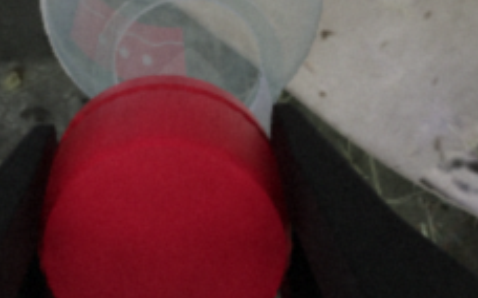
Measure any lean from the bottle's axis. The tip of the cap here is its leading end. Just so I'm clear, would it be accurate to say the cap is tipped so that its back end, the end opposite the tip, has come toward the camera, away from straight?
Yes

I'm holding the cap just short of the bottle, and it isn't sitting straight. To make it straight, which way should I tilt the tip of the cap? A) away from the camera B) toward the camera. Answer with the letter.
B

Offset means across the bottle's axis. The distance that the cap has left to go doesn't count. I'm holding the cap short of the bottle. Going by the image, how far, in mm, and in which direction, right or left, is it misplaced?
4.5 mm, left

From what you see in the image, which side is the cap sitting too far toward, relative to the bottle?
The left

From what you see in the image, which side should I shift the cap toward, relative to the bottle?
The right

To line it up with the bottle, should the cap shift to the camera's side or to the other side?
the camera's side

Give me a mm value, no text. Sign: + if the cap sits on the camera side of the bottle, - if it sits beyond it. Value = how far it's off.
-3.5

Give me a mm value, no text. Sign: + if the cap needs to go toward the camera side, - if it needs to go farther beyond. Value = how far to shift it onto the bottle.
3.5
